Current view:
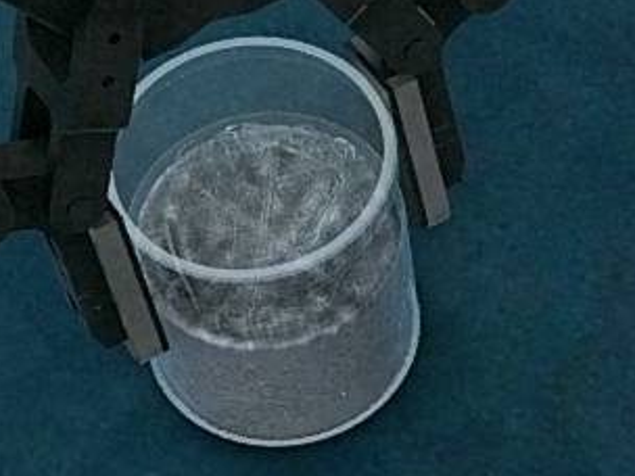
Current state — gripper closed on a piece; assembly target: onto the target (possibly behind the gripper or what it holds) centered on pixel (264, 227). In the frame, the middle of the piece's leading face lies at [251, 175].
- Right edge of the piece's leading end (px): [396, 149]
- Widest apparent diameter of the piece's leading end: 295 px
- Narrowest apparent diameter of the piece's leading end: 241 px
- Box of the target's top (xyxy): [123, 109, 406, 348]
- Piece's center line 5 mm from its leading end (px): [248, 161]
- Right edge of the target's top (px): [405, 200]
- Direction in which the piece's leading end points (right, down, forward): [0.09, 0.49, 0.87]
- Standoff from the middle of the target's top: 15 mm
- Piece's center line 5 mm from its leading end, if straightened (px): [248, 162]
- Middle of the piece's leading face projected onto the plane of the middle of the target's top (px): [259, 217]
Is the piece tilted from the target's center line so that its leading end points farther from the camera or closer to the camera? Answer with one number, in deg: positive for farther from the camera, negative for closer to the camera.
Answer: -1
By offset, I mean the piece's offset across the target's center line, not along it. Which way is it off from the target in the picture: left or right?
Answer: Left
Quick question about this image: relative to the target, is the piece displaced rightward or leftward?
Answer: It's displaced leftward.
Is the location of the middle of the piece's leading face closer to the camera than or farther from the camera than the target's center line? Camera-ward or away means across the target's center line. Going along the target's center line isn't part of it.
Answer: Farther
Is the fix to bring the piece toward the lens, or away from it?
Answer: Toward the lens, 3 mm.
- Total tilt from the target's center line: 1°
